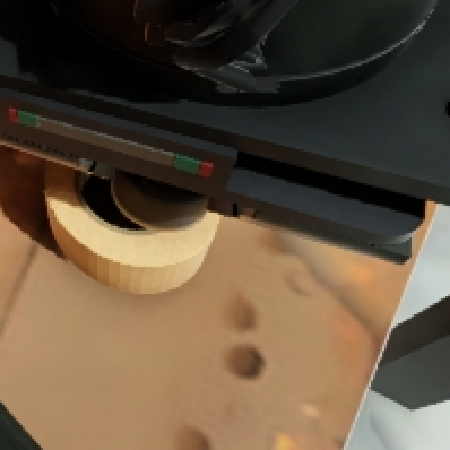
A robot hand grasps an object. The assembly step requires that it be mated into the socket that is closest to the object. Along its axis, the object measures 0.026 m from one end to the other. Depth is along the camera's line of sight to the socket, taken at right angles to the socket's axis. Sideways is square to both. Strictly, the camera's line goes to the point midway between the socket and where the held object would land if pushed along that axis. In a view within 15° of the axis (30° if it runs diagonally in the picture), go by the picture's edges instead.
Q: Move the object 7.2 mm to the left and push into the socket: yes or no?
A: No. Swing the object's rear end 8 degrees nearer to the camera, pivoting on its lower end. Then make that move, and push it straight in.

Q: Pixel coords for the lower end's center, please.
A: [157, 195]

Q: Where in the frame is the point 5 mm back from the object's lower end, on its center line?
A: [159, 187]

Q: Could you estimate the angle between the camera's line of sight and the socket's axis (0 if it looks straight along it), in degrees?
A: 17 degrees

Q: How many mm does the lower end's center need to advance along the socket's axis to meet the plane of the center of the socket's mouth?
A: 2.7 mm

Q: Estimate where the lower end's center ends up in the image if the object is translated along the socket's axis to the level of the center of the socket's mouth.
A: [157, 197]

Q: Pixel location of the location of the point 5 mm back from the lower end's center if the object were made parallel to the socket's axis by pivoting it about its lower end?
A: [158, 190]
